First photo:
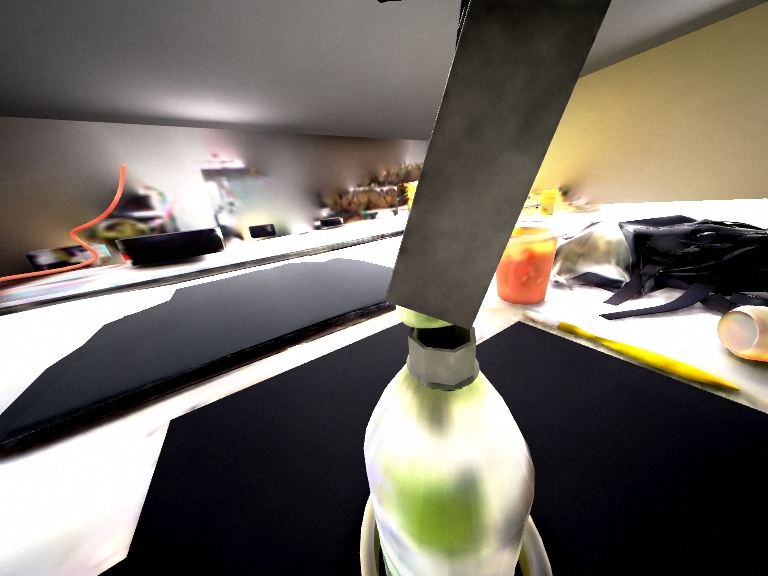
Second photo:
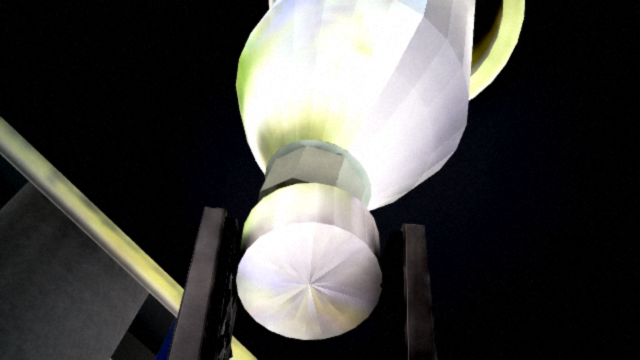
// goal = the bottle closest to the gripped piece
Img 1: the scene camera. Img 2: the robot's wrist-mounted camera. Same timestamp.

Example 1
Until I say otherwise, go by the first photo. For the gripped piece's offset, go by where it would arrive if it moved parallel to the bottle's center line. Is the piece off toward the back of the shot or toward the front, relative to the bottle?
Toward the back
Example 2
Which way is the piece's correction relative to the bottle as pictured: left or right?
Right
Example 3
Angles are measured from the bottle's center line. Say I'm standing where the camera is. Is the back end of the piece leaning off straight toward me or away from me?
Away
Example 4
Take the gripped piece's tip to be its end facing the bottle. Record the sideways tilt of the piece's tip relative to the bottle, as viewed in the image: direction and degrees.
Right, 10°
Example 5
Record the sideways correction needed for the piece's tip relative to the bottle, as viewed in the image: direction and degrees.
Left, 10°
